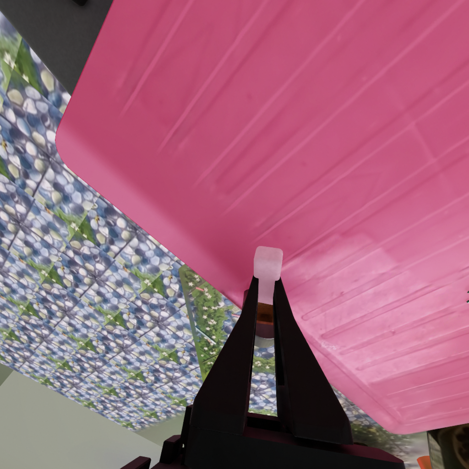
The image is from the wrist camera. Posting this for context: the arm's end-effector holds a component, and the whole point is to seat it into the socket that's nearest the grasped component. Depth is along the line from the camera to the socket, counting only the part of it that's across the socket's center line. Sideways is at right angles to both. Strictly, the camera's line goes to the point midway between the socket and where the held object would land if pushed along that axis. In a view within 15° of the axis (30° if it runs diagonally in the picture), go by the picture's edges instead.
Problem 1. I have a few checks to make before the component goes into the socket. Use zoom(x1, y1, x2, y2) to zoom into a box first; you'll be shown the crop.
zoom(190, 220, 310, 340)
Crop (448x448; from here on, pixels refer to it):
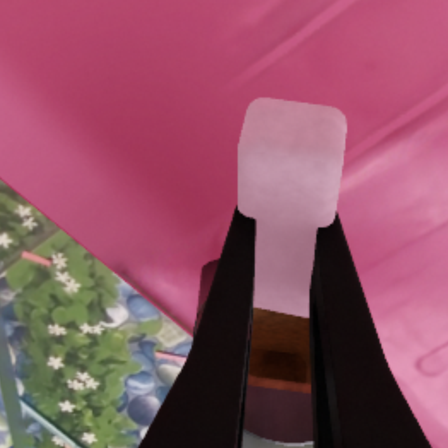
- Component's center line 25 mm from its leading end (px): (286,215)
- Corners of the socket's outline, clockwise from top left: (244,304), (325,314), (326,386), (240,374)
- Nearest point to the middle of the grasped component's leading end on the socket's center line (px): (296,309)
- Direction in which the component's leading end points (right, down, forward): [0.06, 0.74, 0.67]
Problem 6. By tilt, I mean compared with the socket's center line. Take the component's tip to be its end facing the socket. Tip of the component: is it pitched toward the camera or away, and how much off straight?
Toward, 6°
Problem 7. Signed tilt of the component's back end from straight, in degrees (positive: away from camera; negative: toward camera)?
+6°
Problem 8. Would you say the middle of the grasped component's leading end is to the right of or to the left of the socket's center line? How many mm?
4.4 mm left
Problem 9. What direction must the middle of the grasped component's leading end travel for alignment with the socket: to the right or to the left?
Right
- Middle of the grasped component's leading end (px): (281,286)
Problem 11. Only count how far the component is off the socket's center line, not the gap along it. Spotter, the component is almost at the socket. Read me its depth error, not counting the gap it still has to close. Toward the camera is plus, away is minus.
-3.3 mm
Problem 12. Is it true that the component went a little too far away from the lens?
Yes
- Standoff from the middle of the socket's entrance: 21.4 mm
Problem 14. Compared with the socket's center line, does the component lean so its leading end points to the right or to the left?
Right
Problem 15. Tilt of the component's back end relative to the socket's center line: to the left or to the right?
Left
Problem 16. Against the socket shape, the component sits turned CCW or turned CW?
CW
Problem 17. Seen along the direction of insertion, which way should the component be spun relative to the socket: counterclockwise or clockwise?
It should be spun counterclockwise.
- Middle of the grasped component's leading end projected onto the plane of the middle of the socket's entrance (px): (270,322)
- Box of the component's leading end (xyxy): [237, 253, 323, 323]
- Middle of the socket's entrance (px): (284,343)
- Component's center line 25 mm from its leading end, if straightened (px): (297,233)
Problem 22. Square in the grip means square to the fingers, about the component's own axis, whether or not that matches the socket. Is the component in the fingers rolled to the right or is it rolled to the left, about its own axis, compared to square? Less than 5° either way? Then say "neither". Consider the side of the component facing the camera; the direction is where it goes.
Left
